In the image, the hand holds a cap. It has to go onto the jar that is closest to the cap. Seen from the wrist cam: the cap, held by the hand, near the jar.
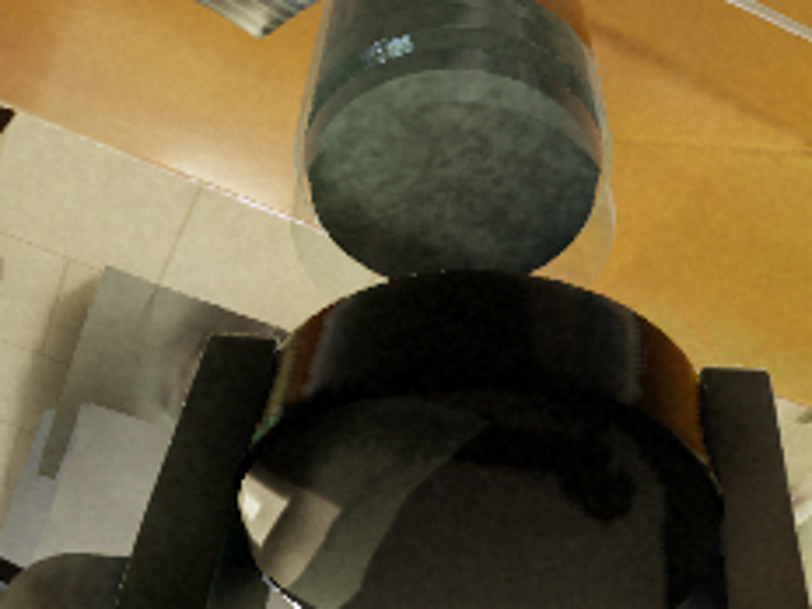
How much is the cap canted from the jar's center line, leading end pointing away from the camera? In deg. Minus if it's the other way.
6.3
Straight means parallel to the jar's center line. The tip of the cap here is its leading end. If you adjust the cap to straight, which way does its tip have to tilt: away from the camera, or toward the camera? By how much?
Toward the camera, 6.3 degrees
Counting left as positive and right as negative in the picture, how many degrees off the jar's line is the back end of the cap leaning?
4.1°
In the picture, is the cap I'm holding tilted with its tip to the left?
No
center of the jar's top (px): (453, 190)
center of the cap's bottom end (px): (482, 443)
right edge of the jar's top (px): (598, 188)
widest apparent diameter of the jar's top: 286 px
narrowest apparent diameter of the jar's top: 218 px
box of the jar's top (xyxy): [309, 71, 594, 289]
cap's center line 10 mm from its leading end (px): (476, 525)
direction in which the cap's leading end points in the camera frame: [0.09, -0.54, 0.84]
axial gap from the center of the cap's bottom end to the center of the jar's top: 38.3 mm
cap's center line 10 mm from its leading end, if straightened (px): (484, 532)
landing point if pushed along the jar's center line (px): (475, 190)
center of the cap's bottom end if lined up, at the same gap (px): (453, 444)
